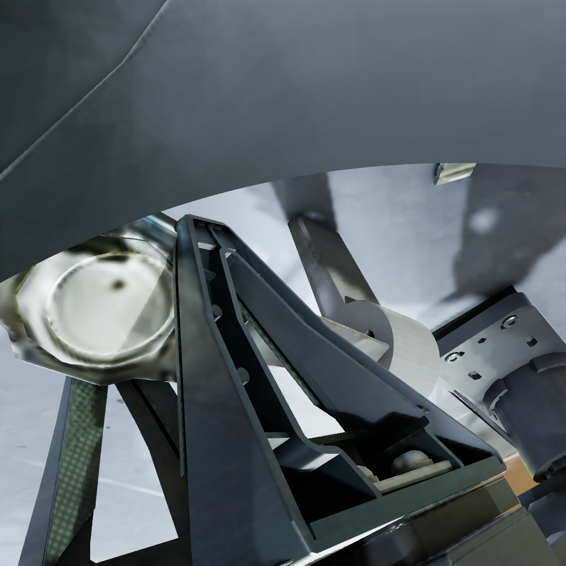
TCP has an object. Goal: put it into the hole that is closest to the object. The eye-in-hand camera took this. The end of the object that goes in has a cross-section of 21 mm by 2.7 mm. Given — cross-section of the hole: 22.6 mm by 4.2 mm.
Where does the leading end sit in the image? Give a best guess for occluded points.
[370, 366]

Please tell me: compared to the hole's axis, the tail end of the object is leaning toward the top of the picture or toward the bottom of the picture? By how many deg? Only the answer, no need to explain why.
1 degree up

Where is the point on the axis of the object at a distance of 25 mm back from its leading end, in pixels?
[319, 350]

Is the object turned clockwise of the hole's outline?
No.

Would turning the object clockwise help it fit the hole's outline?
Yes.

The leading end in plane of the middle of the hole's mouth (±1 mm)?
yes

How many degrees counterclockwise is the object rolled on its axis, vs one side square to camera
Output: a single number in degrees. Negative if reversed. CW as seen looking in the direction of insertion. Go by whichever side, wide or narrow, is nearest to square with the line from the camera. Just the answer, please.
-29

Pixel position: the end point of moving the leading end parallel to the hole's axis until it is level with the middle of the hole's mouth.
[371, 367]

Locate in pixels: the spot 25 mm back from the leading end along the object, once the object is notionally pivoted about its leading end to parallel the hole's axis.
[319, 351]

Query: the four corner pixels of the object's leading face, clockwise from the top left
[386, 342], [390, 346], [353, 390], [350, 386]

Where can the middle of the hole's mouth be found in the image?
[351, 351]

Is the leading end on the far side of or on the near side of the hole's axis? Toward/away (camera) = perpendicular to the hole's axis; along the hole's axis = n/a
near side

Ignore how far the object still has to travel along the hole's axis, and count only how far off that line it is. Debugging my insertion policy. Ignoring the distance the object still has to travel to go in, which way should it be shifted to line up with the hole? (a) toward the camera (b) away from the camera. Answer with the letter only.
b
